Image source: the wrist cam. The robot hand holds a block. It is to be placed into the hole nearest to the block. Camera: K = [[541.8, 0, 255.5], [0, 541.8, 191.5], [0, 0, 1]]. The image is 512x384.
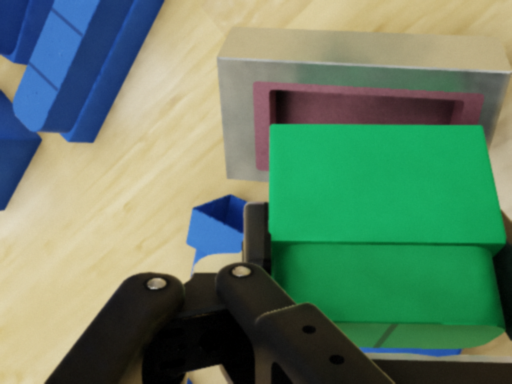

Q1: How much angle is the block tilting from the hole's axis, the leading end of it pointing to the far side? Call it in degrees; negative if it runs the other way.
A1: -23

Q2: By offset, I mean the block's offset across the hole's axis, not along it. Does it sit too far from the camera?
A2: No.

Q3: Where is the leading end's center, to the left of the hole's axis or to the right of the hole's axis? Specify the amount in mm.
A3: Right, 3 mm

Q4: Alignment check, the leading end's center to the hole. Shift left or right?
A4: Left

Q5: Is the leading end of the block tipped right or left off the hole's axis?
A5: Left

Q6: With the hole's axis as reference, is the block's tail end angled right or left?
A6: Right

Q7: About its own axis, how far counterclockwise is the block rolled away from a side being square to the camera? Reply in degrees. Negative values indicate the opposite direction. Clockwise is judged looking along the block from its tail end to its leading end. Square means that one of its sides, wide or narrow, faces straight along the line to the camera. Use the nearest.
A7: -12

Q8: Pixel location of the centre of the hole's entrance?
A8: (360, 135)

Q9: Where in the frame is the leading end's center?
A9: (367, 152)

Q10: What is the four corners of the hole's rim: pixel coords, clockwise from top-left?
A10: (269, 89), (465, 100), (446, 179), (270, 165)

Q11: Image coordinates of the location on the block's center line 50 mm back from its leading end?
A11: (381, 305)

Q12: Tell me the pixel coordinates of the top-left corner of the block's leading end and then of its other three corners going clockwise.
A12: (269, 123), (484, 124), (452, 177), (269, 175)

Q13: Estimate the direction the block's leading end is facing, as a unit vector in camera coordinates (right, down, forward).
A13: [0.02, -0.88, 0.47]

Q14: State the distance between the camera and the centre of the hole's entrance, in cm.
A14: 19.3 cm

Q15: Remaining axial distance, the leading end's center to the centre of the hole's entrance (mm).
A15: 16 mm

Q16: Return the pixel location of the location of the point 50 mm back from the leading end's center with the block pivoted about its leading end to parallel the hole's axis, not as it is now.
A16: (364, 267)

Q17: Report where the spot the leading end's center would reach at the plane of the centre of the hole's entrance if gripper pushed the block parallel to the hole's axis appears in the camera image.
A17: (368, 125)
